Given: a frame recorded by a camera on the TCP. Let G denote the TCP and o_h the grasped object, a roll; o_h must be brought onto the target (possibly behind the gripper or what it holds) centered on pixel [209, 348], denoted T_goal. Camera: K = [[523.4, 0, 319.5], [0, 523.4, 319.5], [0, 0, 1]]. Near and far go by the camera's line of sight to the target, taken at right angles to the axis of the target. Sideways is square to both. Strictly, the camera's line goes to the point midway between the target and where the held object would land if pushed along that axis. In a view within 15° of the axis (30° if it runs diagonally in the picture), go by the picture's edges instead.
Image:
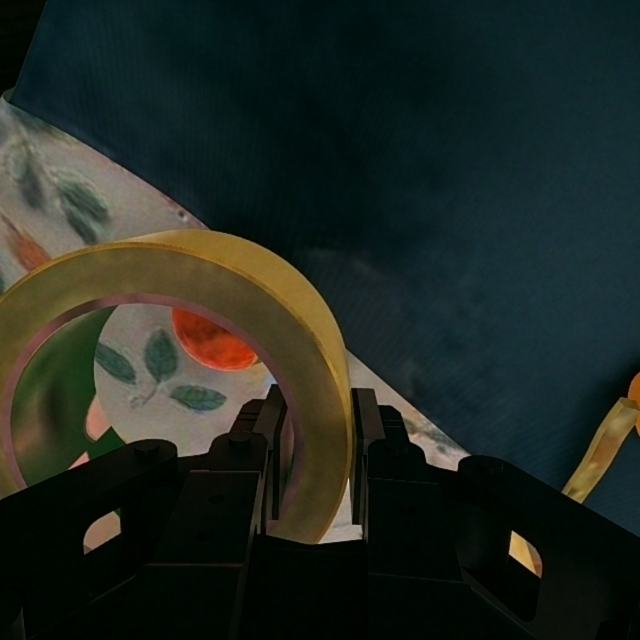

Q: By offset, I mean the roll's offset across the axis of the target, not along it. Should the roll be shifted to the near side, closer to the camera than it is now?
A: No

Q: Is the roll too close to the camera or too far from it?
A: Too close

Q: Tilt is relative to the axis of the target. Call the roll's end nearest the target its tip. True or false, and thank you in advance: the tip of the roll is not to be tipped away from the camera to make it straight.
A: True

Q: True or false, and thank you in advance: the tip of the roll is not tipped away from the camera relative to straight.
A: False

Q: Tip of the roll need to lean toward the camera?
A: Yes

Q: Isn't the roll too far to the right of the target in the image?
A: Yes

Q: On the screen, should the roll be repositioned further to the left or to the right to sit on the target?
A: It should be repositioned further to the left.
